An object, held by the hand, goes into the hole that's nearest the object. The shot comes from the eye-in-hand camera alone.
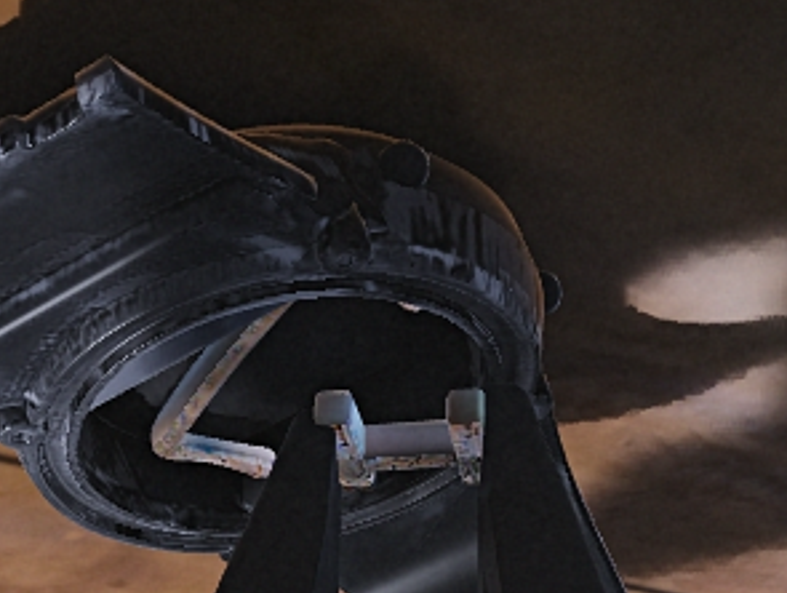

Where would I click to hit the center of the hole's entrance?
[288, 423]
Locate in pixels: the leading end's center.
[409, 420]
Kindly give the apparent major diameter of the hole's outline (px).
419
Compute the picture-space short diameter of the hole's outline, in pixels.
219
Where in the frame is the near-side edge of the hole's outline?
[254, 306]
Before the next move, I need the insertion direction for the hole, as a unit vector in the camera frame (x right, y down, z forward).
[-0.22, -0.80, 0.55]
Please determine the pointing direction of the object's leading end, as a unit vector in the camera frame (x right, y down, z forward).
[0.01, -0.87, 0.49]
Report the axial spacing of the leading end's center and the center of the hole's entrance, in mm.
3.1
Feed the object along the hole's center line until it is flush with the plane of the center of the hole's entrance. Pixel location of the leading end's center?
[402, 390]
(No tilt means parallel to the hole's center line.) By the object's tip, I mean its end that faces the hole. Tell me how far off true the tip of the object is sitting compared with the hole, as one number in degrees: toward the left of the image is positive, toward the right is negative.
-13°
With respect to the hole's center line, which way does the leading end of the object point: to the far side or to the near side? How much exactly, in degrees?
4° to the near side
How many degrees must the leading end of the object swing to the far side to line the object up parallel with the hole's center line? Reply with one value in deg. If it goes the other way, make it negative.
4
